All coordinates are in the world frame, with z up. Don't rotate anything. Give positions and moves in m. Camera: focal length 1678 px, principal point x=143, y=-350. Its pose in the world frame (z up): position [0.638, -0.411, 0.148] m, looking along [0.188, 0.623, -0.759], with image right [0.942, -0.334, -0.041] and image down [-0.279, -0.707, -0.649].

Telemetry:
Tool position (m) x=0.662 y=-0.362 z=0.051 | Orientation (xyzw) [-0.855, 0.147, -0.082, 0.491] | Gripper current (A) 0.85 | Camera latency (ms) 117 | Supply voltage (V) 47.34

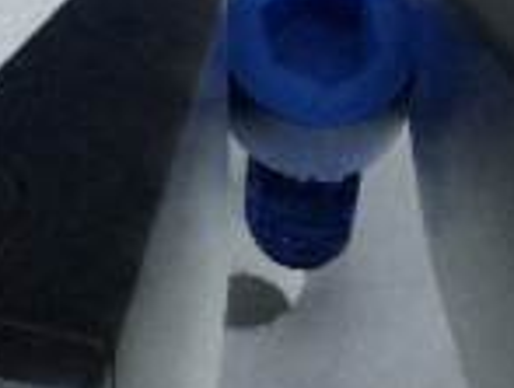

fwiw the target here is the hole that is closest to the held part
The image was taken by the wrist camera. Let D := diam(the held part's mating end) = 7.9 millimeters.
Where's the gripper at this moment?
x=0.662 y=-0.362 z=0.051
